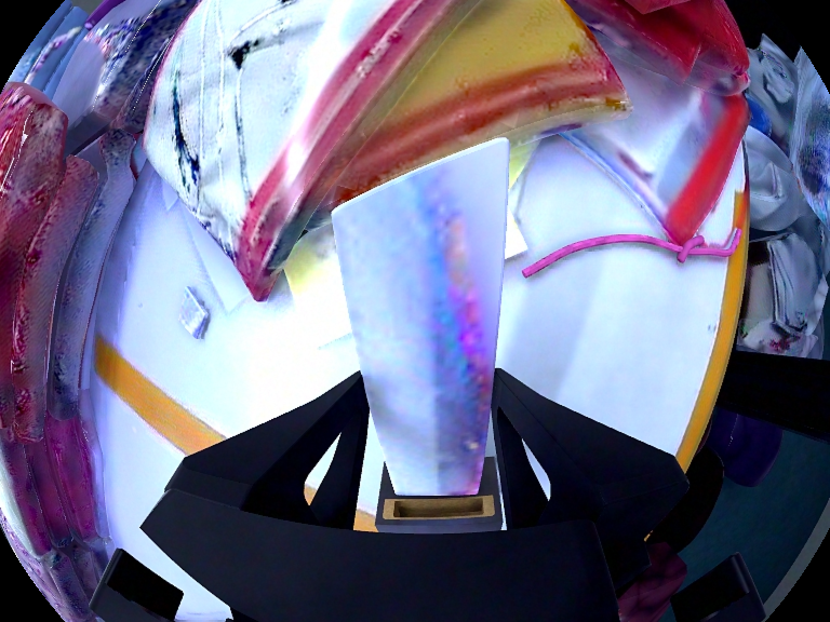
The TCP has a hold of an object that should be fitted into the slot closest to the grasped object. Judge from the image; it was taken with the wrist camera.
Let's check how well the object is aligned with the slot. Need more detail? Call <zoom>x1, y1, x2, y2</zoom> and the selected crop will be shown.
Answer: <zoom>190, 90, 680, 580</zoom>
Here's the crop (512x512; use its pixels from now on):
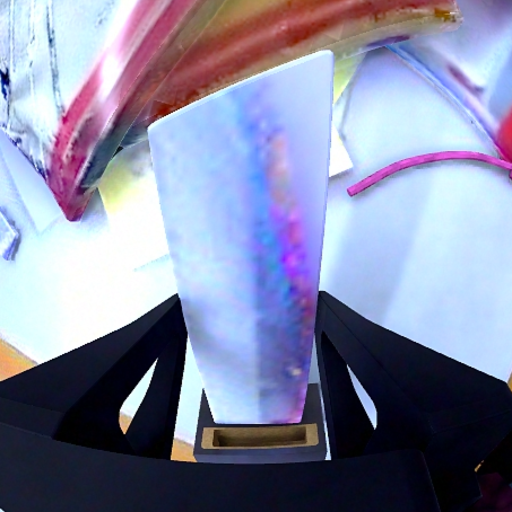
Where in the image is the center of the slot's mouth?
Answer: (259, 437)
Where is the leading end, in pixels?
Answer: (257, 419)
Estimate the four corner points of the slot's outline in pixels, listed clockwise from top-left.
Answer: (214, 429), (305, 426), (307, 443), (212, 446)
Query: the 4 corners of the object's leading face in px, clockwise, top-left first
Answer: (215, 413), (300, 412), (301, 423), (214, 423)
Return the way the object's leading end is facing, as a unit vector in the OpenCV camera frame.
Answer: [0.05, 0.88, 0.48]
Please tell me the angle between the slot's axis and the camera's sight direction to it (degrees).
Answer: 26 degrees
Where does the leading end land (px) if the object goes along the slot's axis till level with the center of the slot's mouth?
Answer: (258, 426)
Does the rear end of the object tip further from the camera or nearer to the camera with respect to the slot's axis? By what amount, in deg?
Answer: 0 degrees
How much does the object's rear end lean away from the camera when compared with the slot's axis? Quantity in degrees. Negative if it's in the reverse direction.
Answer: 0
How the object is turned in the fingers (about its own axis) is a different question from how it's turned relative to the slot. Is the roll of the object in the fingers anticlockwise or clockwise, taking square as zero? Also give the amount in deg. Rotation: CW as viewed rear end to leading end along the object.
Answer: 0 degrees
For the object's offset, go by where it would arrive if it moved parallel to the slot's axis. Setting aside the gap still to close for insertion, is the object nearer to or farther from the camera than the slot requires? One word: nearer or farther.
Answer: farther
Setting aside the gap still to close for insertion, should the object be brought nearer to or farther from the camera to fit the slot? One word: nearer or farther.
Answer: nearer
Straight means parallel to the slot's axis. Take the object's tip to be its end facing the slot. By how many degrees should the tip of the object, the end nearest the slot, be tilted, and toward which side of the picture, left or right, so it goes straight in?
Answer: 4° to the right
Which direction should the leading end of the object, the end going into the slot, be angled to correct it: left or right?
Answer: right
